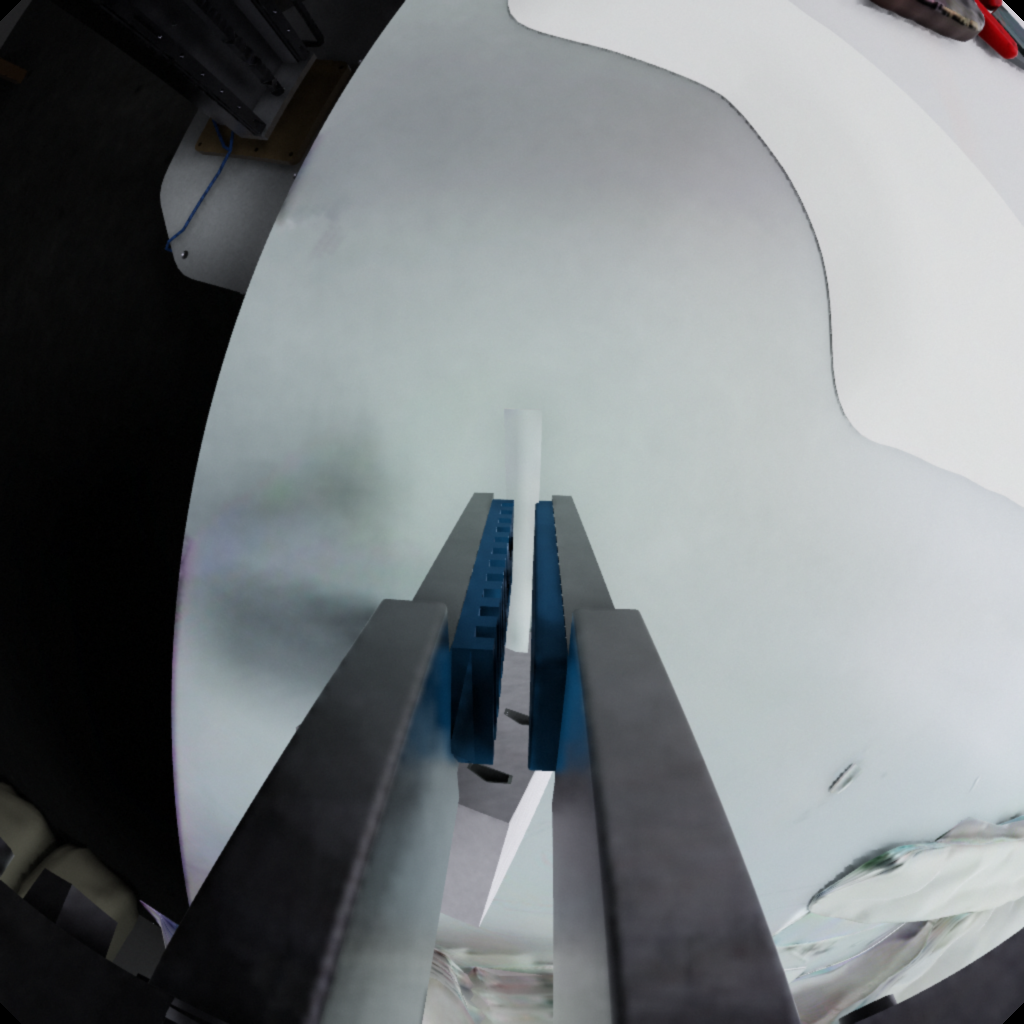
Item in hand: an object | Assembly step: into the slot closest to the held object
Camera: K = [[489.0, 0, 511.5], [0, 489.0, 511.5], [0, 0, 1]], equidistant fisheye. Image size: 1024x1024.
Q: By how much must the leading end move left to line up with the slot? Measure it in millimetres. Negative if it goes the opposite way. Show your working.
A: Leading end at (516, 649), slot at (522, 719)
Gap along the axis ≈ 16.0 mm
Pushed straight in, it lands at (503, 710)
Its miss has a component of 19.9 px left
Scale that way ≈ 4.58 px/mm
Offset = 19.9 / 4.58 = 4.3 mm
Final answer: -4.3

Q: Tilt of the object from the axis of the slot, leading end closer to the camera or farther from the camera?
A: Farther

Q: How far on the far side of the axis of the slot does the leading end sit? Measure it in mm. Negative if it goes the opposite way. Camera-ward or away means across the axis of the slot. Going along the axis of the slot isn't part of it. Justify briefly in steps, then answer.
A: Leading end at (516, 649), slot at (522, 719)
Gap along the axis ≈ 16.0 mm
Pushed straight in, it lands at (503, 710)
Its miss has a component of 4.2 px farther from the camera
Scale that way ≈ 2.64 px/mm
Offset = 4.2 / 2.64 = 1.6 mm
Final answer: 1.6
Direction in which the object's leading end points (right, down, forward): [-0.02, 0.94, 0.33]
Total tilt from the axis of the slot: 11°
